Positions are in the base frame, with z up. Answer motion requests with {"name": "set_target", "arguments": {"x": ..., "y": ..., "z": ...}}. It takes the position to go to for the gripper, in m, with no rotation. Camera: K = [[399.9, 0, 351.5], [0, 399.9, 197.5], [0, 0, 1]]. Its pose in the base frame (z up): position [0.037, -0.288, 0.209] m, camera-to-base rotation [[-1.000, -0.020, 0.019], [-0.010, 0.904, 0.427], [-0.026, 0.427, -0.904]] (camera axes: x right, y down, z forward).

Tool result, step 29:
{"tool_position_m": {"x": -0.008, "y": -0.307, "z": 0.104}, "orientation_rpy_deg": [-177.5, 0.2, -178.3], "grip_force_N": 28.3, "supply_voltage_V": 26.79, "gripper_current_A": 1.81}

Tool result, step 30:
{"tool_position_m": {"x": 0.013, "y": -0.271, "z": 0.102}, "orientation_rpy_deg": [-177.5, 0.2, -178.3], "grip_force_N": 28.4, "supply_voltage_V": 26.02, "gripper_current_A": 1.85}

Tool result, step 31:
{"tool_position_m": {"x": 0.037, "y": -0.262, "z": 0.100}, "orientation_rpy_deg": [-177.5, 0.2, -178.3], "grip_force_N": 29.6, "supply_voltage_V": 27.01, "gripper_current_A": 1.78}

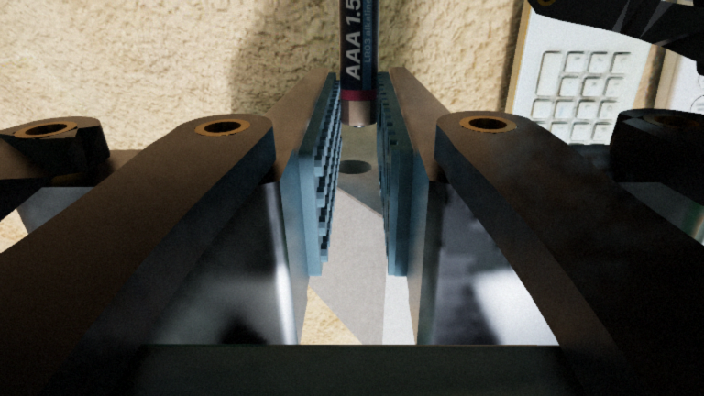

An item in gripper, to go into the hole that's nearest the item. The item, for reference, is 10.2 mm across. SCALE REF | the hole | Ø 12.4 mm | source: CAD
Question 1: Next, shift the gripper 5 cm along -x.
{"name": "set_target", "arguments": {"x": -0.013, "y": -0.262, "z": 0.100}}

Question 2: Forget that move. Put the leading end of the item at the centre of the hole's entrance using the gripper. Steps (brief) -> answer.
Now at {"x": 0.037, "y": -0.262, "z": 0.100}
Move by {"x": 0.002, "y": 0.015, "z": -0.007}
x: 0.037 + 0.002 = 0.039
y: -0.262 + 0.015 = -0.247
z: 0.100 - 0.007 = 0.093
Answer: {"name": "set_target", "arguments": {"x": 0.039, "y": -0.247, "z": 0.093}}

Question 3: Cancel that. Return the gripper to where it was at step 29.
{"name": "set_target", "arguments": {"x": -0.008, "y": -0.307, "z": 0.104}}
